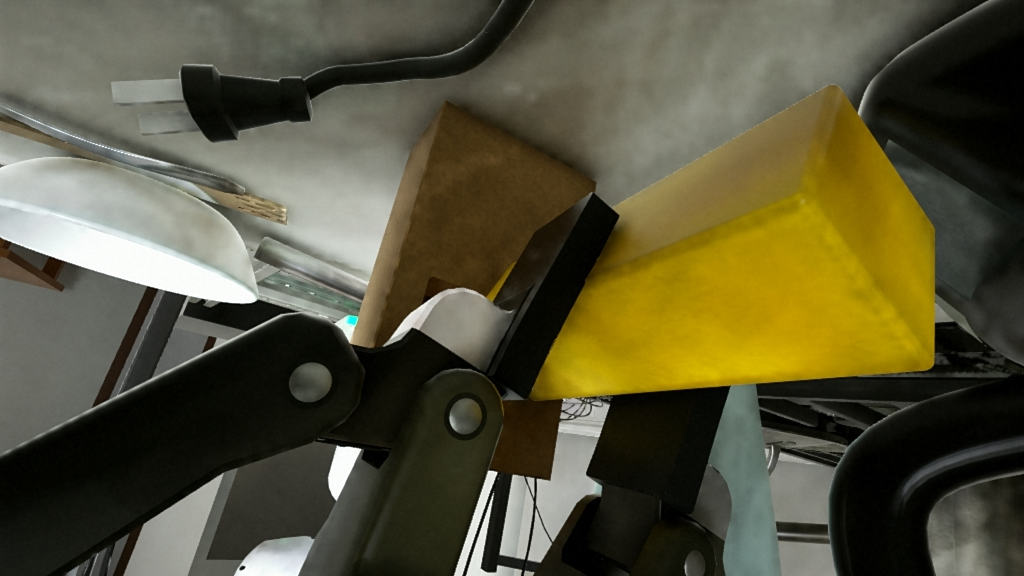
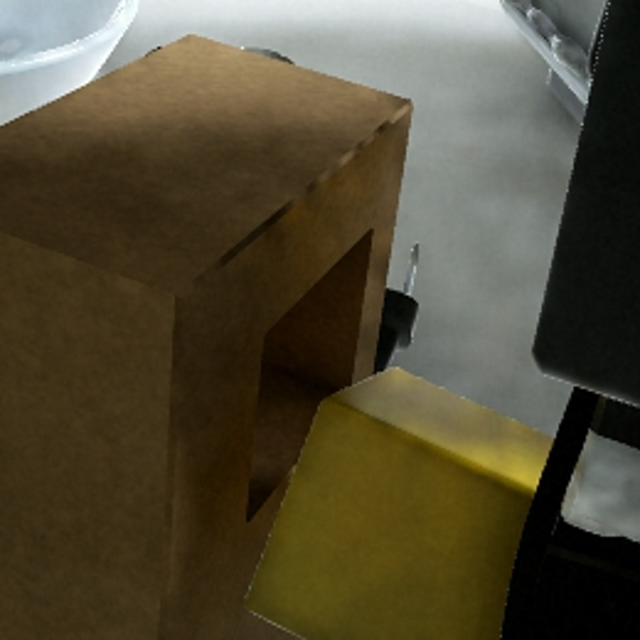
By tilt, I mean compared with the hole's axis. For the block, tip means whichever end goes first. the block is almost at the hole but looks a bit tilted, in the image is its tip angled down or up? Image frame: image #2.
its tip is angled up.
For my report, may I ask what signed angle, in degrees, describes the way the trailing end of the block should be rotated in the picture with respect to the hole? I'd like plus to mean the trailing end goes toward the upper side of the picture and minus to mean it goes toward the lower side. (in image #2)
+3.9°
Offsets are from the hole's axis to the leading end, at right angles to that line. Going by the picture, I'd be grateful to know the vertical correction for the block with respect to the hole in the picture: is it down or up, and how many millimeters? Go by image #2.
Up, 12.2 mm
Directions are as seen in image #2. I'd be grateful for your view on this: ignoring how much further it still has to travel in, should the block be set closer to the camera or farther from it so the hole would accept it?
farther
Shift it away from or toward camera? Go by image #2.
Away
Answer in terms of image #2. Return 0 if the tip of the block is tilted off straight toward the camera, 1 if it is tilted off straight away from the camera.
0
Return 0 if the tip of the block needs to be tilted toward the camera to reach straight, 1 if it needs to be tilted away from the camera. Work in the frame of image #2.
1
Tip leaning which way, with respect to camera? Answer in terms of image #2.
Toward the camera.
